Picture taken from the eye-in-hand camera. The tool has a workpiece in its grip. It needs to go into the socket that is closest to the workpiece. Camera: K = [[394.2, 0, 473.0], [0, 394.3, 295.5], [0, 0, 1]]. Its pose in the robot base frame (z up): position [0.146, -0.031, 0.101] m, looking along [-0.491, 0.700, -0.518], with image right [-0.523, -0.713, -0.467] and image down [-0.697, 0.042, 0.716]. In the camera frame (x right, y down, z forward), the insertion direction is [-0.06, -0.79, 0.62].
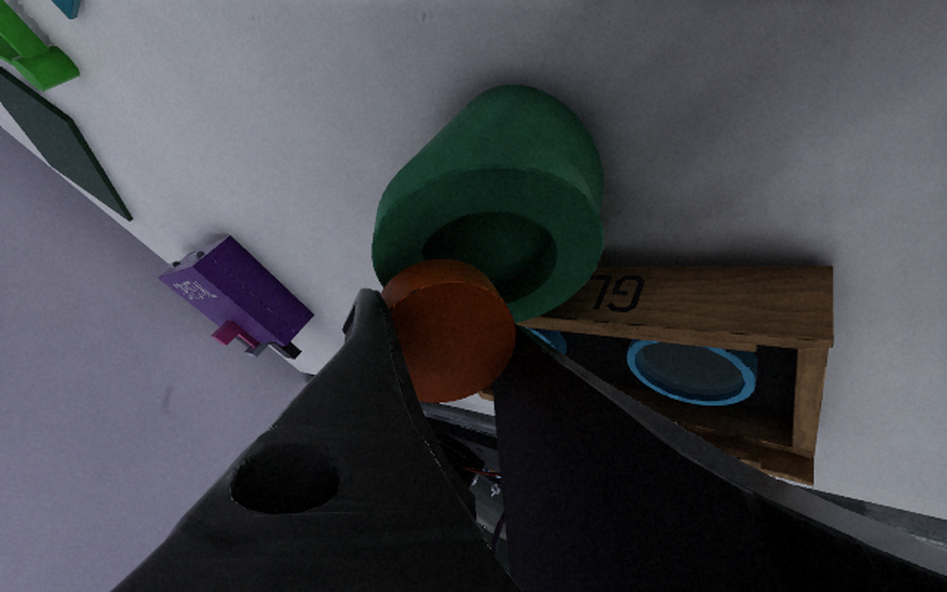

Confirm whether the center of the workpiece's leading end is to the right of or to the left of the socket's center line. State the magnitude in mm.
14.6 mm left

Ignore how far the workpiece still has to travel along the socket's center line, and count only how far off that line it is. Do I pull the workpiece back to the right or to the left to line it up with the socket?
right

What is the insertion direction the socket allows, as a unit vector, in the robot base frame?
[0.28, 0.44, -0.85]

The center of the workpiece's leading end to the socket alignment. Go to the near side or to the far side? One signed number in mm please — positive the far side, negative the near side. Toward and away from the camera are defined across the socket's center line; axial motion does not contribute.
-11.6

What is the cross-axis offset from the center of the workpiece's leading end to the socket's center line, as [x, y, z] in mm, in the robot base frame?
[2.3, -16.7, -7.9]
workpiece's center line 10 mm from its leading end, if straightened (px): (438, 348)

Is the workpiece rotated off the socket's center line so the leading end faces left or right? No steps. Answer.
left

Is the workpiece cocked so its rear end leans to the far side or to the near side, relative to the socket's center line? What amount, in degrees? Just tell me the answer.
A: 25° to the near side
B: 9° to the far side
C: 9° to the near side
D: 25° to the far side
A

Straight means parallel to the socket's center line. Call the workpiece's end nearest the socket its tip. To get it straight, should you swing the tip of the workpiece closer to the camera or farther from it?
closer

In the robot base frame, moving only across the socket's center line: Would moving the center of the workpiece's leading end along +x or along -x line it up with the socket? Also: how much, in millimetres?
2.3 mm +x
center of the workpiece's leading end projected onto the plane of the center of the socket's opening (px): (438, 294)
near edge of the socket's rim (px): (489, 211)
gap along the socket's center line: 8.6 mm
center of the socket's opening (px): (488, 265)

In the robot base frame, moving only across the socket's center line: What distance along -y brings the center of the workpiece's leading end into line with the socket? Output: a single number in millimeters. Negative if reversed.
16.7
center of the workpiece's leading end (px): (438, 318)
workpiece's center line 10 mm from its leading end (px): (444, 336)
